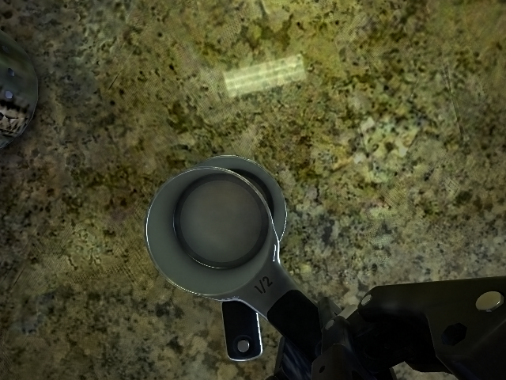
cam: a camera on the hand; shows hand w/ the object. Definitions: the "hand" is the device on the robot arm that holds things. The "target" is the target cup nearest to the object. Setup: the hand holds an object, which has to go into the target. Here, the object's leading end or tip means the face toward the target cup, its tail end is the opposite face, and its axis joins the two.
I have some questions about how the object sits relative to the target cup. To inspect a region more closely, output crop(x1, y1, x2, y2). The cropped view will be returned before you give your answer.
crop(120, 130, 360, 370)
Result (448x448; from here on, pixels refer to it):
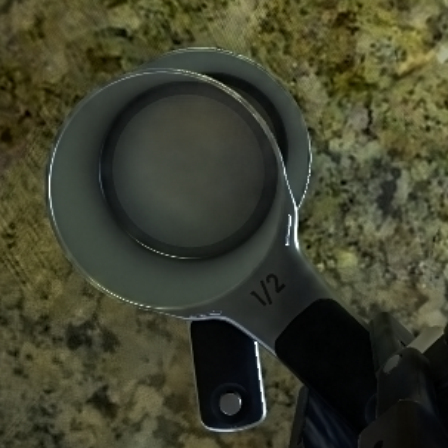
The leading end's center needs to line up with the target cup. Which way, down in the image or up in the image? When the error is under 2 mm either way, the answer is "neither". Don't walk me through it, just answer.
up
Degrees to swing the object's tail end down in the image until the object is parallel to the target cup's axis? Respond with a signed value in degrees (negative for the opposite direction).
-4
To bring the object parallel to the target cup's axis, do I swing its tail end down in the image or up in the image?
up
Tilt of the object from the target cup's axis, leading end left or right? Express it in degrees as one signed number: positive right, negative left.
5
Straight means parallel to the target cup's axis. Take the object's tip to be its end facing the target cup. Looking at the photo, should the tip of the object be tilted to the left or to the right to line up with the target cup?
To the left.
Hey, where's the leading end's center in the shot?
(187, 171)
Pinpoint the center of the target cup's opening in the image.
(200, 157)
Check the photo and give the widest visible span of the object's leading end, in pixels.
183 px
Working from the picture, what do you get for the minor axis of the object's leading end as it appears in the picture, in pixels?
177 px
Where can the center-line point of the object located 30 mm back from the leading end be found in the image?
(166, 189)
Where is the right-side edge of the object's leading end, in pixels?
(279, 172)
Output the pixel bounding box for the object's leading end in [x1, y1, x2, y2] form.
[99, 79, 279, 260]
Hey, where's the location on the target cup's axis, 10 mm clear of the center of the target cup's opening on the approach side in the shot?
(197, 159)
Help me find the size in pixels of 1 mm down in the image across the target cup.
2.6
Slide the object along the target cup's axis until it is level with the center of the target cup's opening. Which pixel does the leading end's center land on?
(192, 167)
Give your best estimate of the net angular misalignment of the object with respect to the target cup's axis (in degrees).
6°
